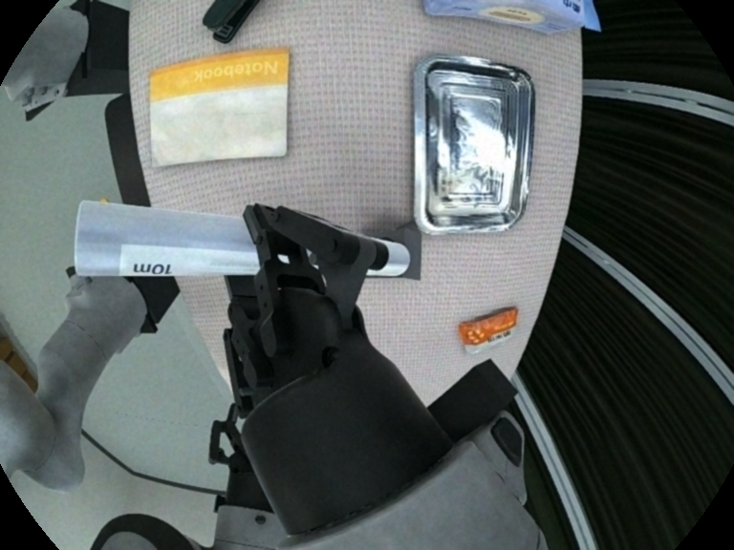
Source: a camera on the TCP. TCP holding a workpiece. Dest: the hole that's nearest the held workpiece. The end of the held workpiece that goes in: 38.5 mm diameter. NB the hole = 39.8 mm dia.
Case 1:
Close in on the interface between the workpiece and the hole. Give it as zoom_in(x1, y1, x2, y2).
zoom_in(330, 200, 440, 310)
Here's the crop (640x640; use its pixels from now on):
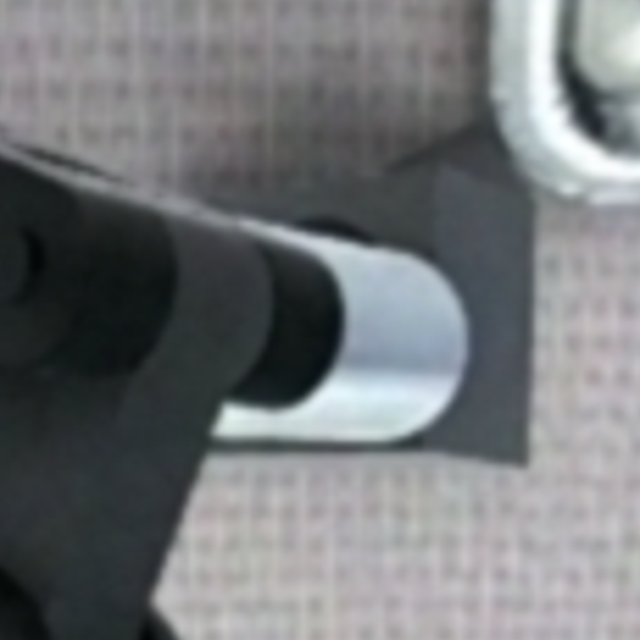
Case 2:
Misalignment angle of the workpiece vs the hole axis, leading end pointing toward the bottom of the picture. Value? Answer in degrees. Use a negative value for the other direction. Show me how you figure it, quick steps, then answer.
Leading end at (386, 345)
10 mm back along its center line: (361, 343)
If it were straight, that would be at (356, 338)
The difference has a component of 3.5 px toward the bottom of the picture
At about 5.0 px/mm, that's 3.5 / 5.0 = 0.7 mm
Its rear end leans asin(0.7 / 10) = 4° that way, so its leading end points toward the top of the picture
Answer: -4
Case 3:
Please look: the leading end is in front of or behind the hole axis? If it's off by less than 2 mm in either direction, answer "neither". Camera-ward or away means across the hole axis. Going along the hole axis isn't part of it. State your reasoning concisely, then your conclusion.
Leading end at (386, 345), hole at (312, 306)
Gap along the axis ≈ 3.3 mm
Pushed straight in, it lands at (396, 348)
Its miss has a component of 91.5 px toward the viewer
Scale that way ≈ 3.68 px/mm
Offset = 91.5 / 3.68 = 24.9 mm
Answer: in front
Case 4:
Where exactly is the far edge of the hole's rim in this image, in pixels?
(246, 291)
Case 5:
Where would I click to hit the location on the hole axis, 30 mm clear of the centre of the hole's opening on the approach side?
(216, 283)
